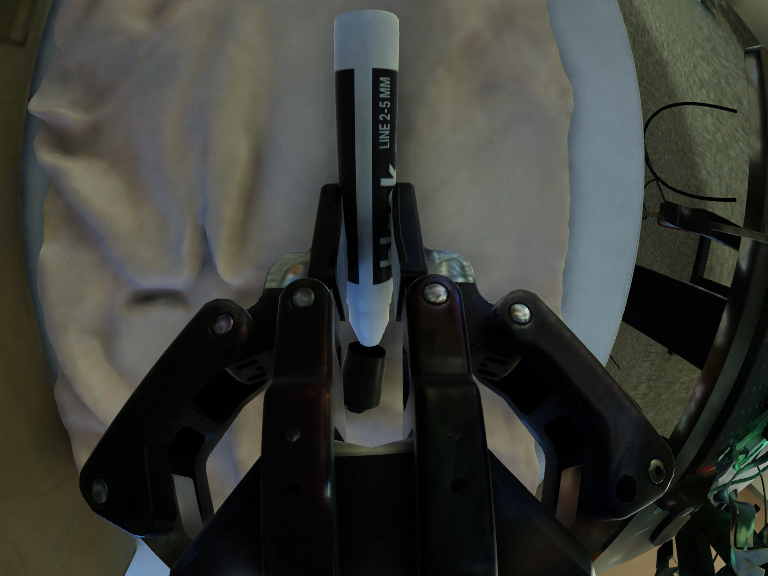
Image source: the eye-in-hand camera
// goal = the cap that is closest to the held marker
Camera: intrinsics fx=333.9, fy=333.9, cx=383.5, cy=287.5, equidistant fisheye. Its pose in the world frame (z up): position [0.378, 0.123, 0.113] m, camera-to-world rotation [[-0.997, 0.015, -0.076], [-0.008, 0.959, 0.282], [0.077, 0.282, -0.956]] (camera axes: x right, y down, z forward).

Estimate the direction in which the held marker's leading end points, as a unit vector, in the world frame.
[-0.02, 0.97, -0.23]

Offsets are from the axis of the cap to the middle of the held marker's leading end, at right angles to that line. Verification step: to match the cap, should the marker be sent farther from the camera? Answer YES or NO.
YES

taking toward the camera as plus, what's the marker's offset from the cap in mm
+2.7 mm

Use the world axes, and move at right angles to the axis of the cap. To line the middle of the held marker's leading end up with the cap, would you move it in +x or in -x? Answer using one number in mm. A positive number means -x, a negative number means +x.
0.1

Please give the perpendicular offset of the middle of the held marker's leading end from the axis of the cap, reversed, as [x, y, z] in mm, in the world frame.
[-0.1, 0.0, -2.7]

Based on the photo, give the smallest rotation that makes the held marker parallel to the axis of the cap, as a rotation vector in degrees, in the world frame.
[14, -2, -11]

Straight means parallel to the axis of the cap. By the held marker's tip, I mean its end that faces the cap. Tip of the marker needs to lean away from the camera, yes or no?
No

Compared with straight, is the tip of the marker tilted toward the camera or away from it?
The tip is tilted 15° away from the camera.

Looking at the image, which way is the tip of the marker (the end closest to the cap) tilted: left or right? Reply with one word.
right

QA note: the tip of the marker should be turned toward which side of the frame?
Left

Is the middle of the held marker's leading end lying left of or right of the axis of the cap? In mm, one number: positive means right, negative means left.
0.3
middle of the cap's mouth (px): (367, 349)
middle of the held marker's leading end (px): (369, 339)
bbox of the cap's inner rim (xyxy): [348, 341, 385, 358]
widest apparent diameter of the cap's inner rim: 37 px
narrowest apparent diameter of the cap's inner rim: 16 px
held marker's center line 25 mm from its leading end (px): (368, 282)
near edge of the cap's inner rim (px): (365, 357)
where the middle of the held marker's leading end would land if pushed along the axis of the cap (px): (367, 352)
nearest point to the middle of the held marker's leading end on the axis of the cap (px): (369, 336)
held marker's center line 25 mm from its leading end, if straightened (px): (381, 276)
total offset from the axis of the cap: 2.7 mm
